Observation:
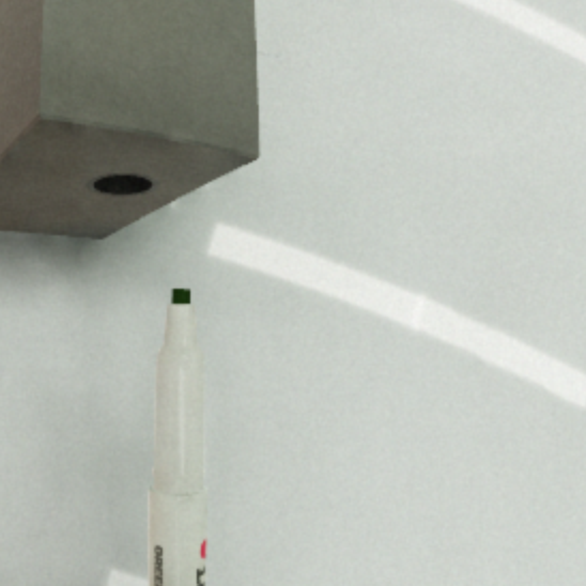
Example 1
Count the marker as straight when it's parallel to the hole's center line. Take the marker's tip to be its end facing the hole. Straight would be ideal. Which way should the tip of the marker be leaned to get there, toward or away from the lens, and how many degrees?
Away from the lens, 11°

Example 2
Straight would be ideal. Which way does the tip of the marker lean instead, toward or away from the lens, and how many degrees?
Toward the lens, 11°

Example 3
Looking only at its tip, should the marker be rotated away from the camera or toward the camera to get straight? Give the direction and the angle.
Away from the camera, 11°

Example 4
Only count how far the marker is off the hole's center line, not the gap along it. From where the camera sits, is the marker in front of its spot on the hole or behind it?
in front

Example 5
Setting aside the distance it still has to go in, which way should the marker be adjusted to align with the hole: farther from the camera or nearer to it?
Farther

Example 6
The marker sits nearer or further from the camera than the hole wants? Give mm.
Nearer, 17.5 mm.

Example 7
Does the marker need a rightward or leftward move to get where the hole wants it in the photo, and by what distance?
Leftward, 9.7 mm

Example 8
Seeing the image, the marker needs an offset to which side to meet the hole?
The left
